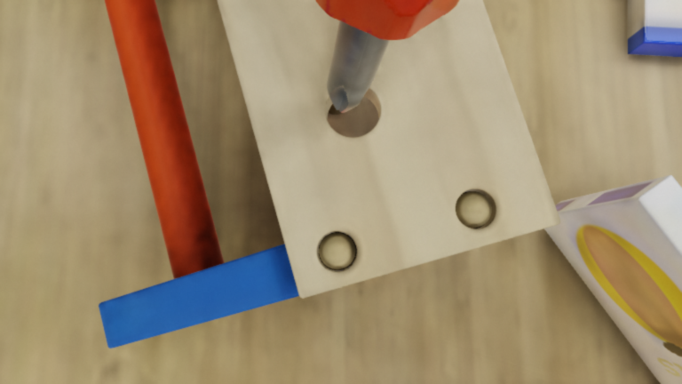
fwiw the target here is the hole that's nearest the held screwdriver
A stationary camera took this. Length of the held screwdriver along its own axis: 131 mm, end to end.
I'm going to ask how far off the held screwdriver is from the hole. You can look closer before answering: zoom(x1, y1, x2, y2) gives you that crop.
zoom(290, 30, 420, 160)
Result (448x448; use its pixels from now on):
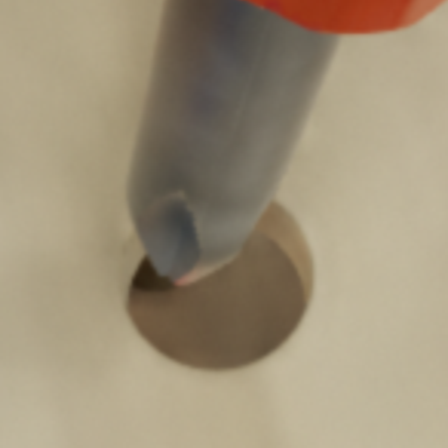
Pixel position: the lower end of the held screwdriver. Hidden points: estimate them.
[179, 259]
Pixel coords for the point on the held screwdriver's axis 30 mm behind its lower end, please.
[241, 53]
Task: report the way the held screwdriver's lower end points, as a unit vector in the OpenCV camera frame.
[-0.12, 0.23, 0.97]
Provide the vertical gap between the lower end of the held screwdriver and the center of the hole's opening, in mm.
2.5 mm
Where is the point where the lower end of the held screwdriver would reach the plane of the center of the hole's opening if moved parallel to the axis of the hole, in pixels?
[179, 269]
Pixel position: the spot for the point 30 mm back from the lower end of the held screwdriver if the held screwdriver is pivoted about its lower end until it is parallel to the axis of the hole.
[167, 107]
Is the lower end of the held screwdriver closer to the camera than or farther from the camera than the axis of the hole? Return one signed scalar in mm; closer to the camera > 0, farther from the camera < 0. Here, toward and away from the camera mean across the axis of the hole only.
-0.6
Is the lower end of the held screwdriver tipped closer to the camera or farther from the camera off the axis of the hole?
closer
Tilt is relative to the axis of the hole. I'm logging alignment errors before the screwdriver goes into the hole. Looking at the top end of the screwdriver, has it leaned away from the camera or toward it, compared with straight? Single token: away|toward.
away
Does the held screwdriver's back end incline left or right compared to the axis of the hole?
right
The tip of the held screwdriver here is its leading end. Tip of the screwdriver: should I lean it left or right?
Right.
